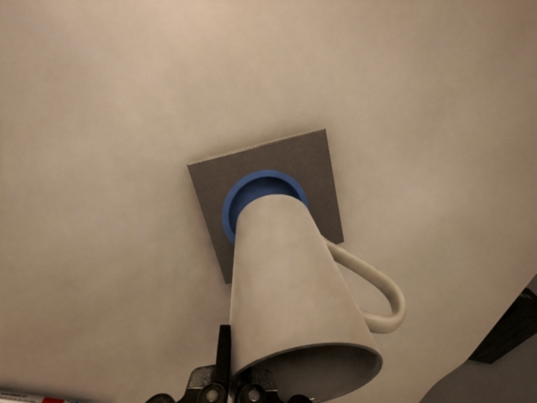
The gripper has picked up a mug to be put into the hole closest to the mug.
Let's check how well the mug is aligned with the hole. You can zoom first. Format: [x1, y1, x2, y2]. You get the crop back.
[160, 73, 490, 403]
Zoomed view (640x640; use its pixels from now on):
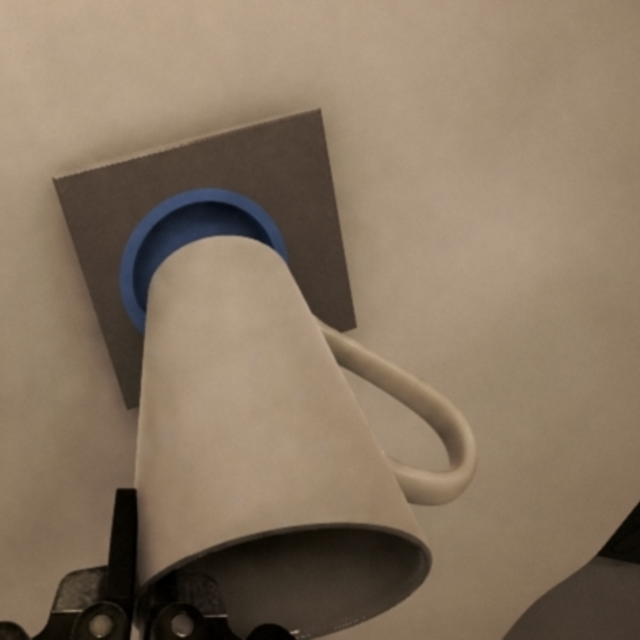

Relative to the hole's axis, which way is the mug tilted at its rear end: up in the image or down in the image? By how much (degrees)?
23.7° down

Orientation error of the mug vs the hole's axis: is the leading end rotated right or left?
Right

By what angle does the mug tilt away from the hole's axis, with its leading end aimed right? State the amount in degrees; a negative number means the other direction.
7.2

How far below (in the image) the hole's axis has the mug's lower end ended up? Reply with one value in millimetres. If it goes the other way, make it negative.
5.6

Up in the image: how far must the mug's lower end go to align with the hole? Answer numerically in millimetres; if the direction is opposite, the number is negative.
5.6

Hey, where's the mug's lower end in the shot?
[220, 294]

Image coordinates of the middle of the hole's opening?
[207, 275]

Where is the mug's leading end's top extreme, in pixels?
[225, 234]

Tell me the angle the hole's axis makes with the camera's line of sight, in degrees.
21.3

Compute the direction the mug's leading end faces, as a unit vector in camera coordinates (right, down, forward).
[-0.12, -0.59, 0.80]

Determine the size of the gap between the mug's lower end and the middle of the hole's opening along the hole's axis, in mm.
14.8

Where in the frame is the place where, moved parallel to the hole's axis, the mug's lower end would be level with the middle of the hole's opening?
[212, 285]
